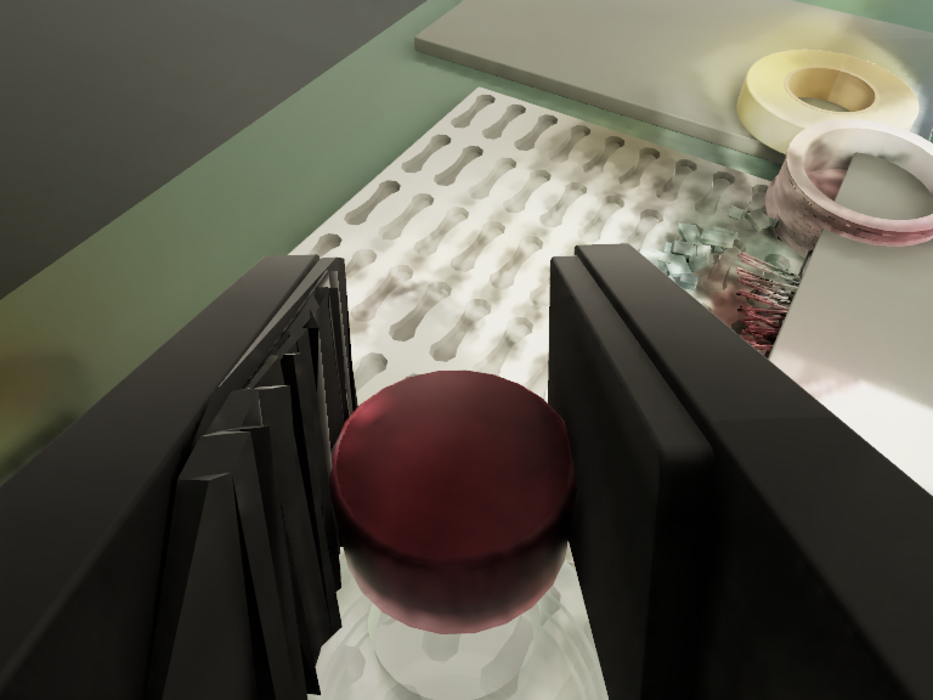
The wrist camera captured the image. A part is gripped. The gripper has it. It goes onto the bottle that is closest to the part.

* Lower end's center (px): (456, 528)
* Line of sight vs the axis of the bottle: 19°
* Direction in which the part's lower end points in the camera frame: [0.01, 0.73, 0.69]

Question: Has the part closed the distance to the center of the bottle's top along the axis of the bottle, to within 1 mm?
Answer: No
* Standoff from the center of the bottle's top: 14.0 mm
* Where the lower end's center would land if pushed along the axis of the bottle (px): (457, 575)

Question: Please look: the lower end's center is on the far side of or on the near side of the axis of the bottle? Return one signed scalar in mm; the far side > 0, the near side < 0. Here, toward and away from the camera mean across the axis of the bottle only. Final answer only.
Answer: 3.9

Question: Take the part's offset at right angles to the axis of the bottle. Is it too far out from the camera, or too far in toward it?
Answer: Too far out from the camera, 3.9 mm.

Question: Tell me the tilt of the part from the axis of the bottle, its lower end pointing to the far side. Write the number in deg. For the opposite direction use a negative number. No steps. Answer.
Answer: -7

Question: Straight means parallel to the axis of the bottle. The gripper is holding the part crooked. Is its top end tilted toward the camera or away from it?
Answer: away
